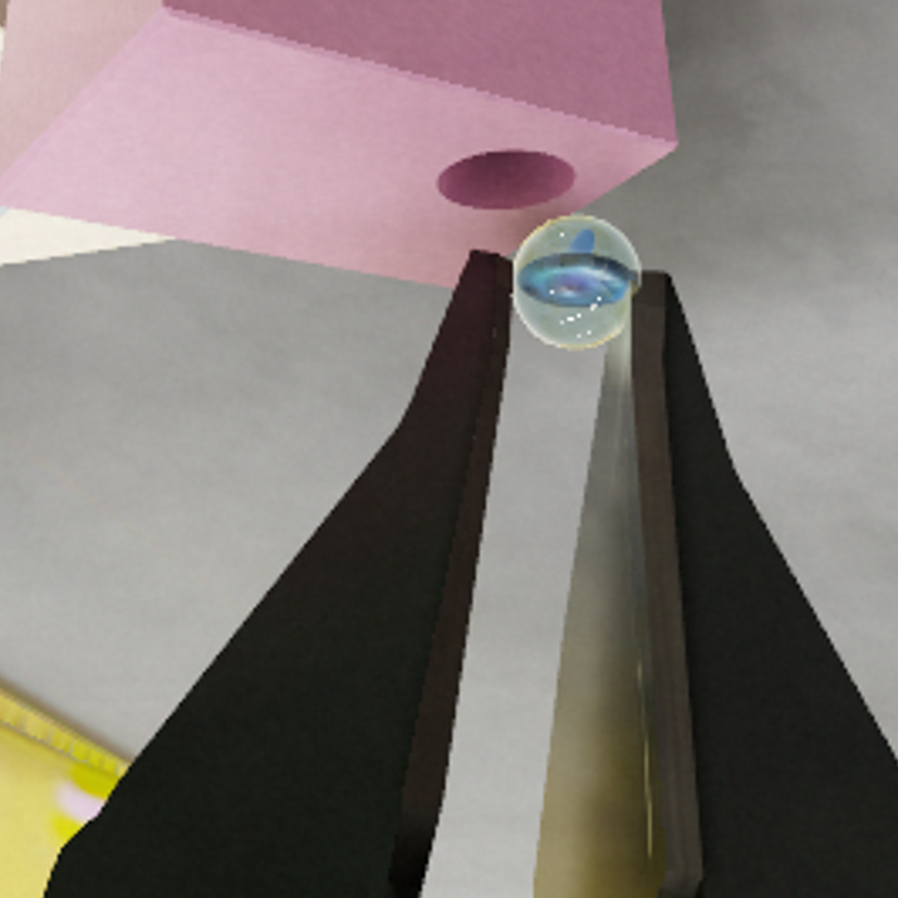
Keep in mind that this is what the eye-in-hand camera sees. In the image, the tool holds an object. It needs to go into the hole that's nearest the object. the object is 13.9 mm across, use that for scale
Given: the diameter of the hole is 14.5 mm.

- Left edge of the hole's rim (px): (436, 186)

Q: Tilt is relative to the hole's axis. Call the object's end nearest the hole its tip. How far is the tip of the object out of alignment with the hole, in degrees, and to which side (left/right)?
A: 5 degrees, right

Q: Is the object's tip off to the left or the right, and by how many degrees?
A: The right, 5°
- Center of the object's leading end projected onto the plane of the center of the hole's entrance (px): (577, 210)

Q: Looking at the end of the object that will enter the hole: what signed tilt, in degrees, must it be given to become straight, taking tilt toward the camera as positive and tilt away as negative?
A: 6°

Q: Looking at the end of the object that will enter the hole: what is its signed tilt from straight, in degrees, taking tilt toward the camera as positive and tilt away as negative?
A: -6°

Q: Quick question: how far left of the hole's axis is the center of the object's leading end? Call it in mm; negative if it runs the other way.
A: -7.3

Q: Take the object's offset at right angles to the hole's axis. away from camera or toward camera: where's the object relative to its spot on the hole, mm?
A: away from camera, 9.0 mm
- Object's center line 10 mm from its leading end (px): (575, 307)
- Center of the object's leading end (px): (578, 223)
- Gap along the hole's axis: 1.5 mm
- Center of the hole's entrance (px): (506, 180)
